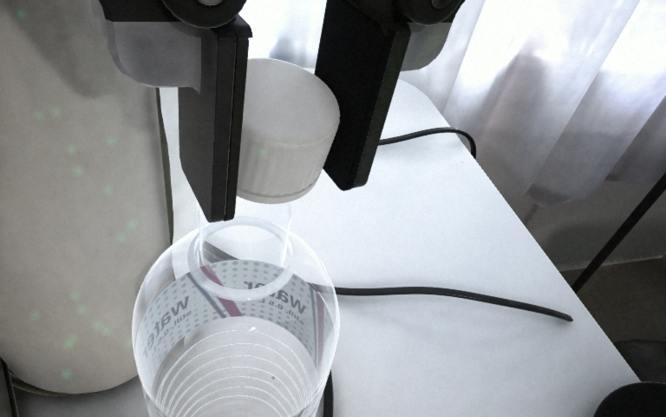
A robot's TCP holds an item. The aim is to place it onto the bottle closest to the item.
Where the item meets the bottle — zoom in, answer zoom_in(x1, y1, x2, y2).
zoom_in(140, 70, 410, 340)
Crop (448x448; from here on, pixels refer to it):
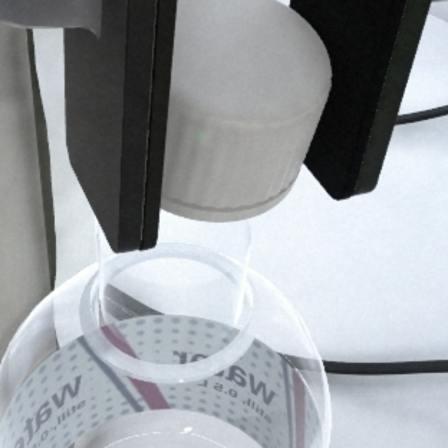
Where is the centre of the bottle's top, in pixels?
[176, 229]
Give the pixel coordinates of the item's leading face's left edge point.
[105, 128]
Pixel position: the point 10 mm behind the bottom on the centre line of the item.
[218, 92]
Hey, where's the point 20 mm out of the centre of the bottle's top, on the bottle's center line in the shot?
[182, 115]
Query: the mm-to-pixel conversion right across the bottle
7.0
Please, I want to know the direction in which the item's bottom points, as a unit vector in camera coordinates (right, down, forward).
[-0.28, 0.59, 0.76]
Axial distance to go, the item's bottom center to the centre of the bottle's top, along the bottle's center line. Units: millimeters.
11.9 mm
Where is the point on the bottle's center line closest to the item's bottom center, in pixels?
[179, 165]
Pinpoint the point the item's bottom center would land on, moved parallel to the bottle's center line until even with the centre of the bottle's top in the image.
[201, 206]
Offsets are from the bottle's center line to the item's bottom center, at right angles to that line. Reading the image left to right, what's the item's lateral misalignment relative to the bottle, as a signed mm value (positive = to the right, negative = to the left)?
+3.4 mm
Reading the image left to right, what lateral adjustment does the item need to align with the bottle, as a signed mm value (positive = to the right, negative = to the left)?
-3.4 mm
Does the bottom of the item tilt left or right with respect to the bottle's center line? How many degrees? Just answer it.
6.4° left
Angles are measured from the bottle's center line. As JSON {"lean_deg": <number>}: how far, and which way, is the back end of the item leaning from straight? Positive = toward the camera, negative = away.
{"lean_deg": 9.8}
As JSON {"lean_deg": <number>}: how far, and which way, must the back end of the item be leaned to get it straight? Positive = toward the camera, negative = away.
{"lean_deg": -9.8}
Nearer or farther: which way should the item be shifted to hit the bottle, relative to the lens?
Nearer
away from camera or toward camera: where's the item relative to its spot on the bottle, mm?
away from camera, 5.3 mm
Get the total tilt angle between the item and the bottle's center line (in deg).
11.7
